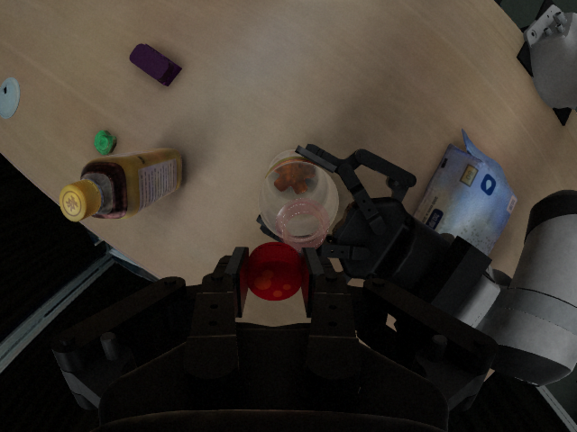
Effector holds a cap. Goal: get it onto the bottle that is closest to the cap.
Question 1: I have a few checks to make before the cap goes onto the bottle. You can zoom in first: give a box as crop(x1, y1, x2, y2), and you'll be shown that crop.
crop(180, 180, 350, 350)
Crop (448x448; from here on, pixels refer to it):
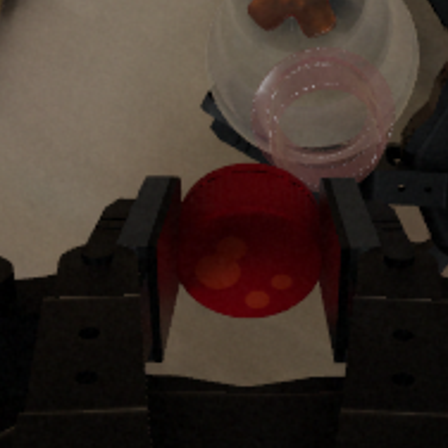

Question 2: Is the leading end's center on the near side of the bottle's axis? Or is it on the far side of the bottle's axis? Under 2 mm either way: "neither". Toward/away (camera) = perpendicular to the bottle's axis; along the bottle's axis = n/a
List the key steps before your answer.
Leading end at (249, 220), bottle at (327, 139)
Gap along the axis ≈ 6.5 mm
Pushed straight on, it lands at (249, 207)
Its miss has a component of 61.8 px to the far side
Scale that way ≈ 4.32 px/mm
Offset = 61.8 / 4.32 = 14.3 mm
Answer: Far side

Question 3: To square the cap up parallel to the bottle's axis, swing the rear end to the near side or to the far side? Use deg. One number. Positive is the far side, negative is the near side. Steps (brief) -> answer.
If it were straight, the cap would be seen about 25° from end-on
It's seen about 37° from end-on
Its rear end leans 37 - 25 = 12° to the far side, so its leading end points to the near side
Answer: -12

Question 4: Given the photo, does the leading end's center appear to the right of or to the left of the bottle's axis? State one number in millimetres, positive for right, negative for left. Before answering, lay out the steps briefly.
Leading end at (249, 220), bottle at (327, 139)
Gap along the axis ≈ 6.5 mm
Pushed straight on, it lands at (249, 207)
Its miss has a component of 83.2 px left
Scale that way ≈ 4.7 px/mm
Offset = 83.2 / 4.7 = 17.7 mm
Answer: -17.7

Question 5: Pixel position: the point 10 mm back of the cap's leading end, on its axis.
(249, 250)

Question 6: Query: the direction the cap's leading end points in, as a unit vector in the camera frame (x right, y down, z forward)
[-0.04, -0.47, 0.88]

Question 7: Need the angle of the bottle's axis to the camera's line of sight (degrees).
20°
